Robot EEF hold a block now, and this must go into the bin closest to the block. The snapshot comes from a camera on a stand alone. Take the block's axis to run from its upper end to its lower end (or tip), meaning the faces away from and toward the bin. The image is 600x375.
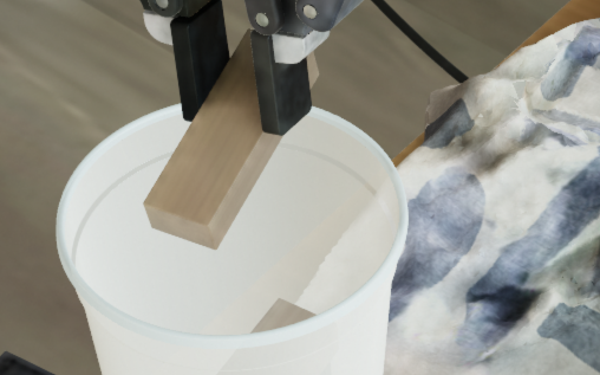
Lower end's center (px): (236, 150)
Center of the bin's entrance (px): (231, 213)
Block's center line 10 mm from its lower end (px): (231, 133)
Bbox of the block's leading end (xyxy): [150, 53, 320, 251]
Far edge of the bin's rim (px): (222, 100)
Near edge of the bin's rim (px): (241, 334)
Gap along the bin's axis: 1.24 cm
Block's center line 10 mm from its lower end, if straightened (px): (234, 128)
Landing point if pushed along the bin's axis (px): (238, 178)
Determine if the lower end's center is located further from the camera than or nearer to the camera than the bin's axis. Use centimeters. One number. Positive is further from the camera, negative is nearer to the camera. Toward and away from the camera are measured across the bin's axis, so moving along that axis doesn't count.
+1.65
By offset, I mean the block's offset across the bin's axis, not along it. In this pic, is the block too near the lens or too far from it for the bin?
Too far
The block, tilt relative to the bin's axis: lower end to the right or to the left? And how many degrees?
Right, 7 degrees
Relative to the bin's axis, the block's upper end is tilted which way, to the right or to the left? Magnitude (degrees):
Left, 7 degrees
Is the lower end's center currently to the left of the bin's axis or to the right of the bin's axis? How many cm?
Right, 0.32 cm
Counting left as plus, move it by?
3.2 mm
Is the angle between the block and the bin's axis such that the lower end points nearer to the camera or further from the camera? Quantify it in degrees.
Further, 12 degrees
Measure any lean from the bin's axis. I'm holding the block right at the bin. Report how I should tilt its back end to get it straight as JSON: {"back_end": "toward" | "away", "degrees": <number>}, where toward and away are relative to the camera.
{"back_end": "away", "degrees": 12}
